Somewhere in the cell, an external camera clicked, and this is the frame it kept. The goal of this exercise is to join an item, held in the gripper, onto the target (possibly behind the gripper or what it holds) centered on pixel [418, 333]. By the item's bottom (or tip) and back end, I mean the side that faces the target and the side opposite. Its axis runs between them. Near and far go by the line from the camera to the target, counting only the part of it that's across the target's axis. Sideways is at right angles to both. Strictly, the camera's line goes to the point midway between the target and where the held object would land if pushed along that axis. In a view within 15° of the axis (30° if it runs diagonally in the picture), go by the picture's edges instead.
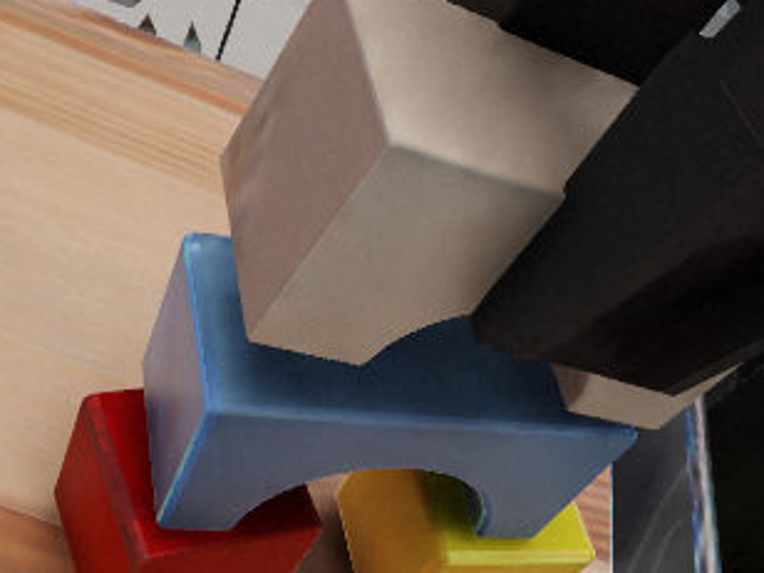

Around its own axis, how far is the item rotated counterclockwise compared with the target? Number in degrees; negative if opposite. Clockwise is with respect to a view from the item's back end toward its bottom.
-0.7

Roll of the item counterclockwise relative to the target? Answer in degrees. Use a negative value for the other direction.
-0.7

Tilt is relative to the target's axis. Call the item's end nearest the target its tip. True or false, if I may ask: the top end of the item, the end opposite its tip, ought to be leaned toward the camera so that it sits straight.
True

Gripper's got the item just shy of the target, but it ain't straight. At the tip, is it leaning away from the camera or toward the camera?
Toward

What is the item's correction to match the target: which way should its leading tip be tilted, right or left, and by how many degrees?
Right, 7.1 degrees

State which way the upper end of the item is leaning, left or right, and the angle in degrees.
Right, 7.1 degrees
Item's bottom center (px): (444, 301)
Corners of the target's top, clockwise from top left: (186, 227), (578, 277), (645, 437), (210, 406)
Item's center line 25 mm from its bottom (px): (572, 158)
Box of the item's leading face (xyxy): [216, 159, 657, 432]
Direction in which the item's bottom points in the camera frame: [-0.45, 0.57, 0.69]
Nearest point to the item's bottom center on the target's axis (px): (440, 300)
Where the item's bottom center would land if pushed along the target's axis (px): (422, 334)
